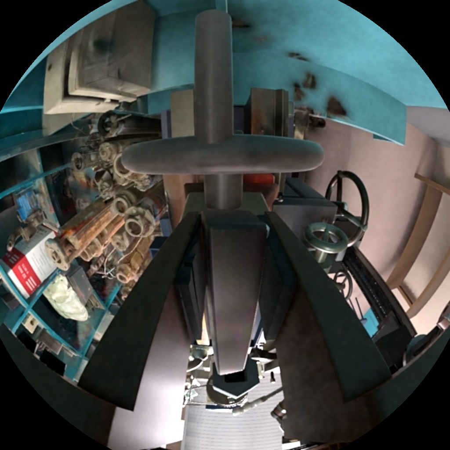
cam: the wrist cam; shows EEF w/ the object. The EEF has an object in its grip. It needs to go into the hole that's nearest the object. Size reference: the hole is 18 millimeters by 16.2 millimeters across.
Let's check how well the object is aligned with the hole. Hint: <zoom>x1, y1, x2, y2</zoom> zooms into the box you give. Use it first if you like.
<zoom>170, 290, 280, 400</zoom>
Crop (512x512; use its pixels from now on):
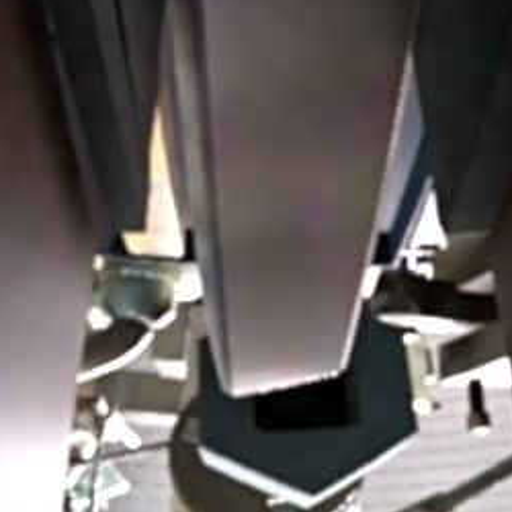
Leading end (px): (273, 342)
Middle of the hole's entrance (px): (306, 388)
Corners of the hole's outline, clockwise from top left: (251, 350), (353, 344), (362, 425), (255, 432)
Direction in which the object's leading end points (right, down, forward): [-0.01, 0.93, 0.37]
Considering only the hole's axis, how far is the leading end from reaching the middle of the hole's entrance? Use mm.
Unclear when looking along the axis: roughly 31 to 47 mm. A side view would settle it.
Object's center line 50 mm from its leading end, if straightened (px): (283, 200)
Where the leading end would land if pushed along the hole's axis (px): (269, 388)
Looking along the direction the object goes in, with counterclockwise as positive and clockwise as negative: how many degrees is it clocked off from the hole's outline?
11°
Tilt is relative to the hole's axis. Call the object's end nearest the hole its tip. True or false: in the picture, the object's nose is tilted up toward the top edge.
False
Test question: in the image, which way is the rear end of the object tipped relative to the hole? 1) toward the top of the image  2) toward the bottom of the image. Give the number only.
1
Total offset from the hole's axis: 6 mm
